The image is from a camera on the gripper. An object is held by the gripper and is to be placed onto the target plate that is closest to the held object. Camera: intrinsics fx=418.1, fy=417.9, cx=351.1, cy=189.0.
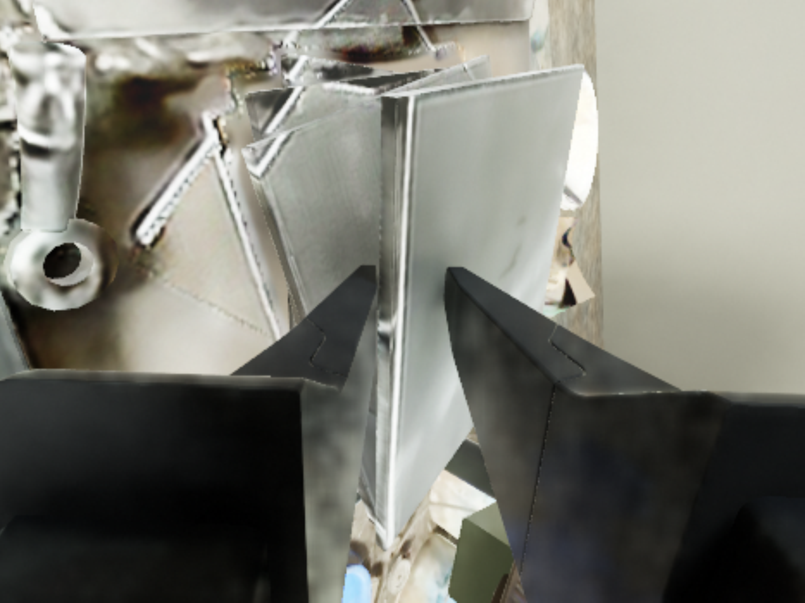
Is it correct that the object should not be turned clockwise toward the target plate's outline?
Yes
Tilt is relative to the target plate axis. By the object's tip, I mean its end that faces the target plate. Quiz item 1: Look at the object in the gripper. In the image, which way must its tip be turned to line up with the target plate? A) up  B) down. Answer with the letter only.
B
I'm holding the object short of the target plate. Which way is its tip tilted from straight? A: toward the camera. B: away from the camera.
A
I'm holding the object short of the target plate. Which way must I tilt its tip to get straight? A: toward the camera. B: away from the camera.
B
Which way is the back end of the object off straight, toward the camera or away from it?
Away from the camera, by 7°.
